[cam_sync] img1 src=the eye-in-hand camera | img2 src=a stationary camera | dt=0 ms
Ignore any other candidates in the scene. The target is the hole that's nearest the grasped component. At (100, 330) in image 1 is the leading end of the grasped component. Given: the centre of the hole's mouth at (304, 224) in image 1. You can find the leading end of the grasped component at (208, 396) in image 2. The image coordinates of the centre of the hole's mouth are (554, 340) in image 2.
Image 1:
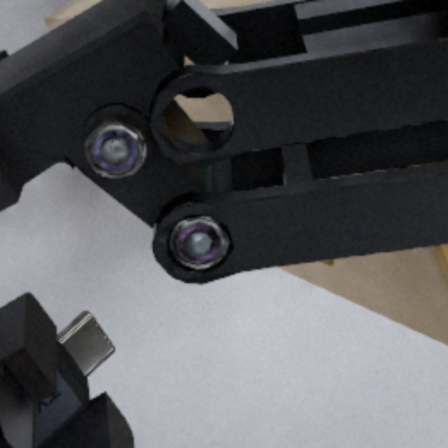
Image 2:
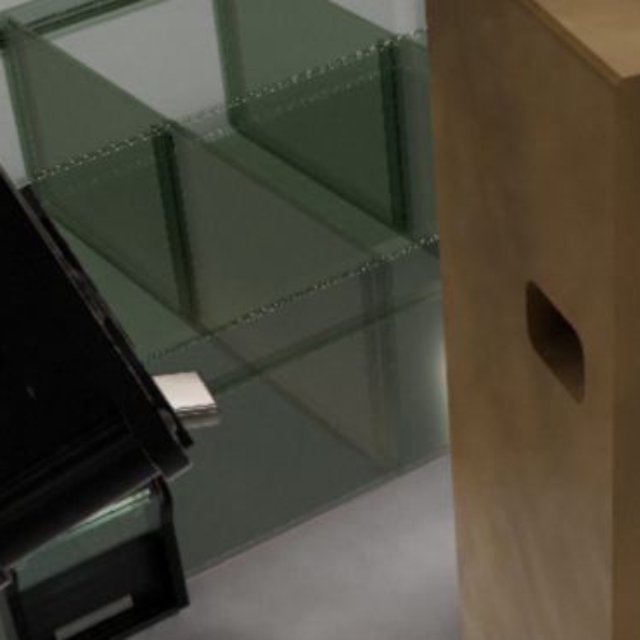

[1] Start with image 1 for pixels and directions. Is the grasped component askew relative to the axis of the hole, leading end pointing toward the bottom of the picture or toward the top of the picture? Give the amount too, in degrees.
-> 8 deg up

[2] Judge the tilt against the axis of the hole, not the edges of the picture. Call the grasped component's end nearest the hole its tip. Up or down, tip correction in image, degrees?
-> Down 8°

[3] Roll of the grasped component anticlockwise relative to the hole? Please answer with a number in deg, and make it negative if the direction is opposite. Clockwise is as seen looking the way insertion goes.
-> -2

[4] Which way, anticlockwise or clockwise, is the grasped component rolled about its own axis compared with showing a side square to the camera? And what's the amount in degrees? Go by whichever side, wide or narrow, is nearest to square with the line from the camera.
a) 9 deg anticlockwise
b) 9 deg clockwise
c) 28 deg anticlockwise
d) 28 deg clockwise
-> d

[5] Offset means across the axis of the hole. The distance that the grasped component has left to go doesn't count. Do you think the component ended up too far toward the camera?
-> Yes

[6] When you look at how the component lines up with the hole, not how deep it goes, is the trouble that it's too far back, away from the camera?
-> No

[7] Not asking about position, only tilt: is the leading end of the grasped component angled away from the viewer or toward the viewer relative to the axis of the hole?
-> Away
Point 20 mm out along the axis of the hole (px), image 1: (198, 299)
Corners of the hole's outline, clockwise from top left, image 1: (271, 181), (299, 189), (338, 269), (309, 257)
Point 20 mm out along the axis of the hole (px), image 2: (368, 388)
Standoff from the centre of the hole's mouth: 35 mm
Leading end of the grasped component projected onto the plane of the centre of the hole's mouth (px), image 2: (534, 314)
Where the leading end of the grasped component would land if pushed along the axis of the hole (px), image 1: (291, 196)
